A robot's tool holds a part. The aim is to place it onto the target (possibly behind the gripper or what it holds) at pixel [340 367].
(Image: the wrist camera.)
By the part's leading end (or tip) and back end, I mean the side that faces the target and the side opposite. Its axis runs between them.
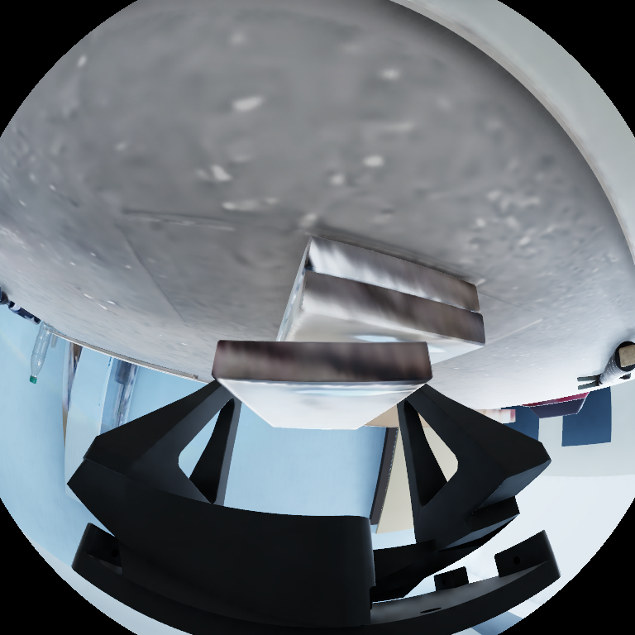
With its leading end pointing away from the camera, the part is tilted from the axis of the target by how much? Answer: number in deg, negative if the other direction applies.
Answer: 9
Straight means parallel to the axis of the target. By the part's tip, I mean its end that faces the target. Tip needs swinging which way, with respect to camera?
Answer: Toward the camera.
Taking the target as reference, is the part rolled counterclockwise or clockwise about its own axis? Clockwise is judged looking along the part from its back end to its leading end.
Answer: Counterclockwise
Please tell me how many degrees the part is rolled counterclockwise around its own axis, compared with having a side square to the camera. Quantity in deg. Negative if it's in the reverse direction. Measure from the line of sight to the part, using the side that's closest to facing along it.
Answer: -1
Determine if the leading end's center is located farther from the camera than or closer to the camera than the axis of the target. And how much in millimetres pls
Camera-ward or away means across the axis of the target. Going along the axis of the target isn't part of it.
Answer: Unclear from this view: probably between 4.0 mm farther and 18.0 mm farther. A closer look or another angle would help.
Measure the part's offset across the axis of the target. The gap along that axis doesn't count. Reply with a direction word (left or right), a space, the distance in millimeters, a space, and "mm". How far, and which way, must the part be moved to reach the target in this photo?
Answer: right 12.6 mm
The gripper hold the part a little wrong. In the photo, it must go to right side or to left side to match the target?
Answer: Right side
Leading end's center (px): [317, 393]
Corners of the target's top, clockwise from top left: [294, 305], [486, 346], [355, 386], [270, 372]
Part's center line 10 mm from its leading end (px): [316, 409]
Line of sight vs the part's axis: 76°
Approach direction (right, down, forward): [0.13, -0.92, 0.37]
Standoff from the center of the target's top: 17.2 mm
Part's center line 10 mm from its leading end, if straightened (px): [315, 409]
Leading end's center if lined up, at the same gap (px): [337, 395]
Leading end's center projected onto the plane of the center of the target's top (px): [320, 367]
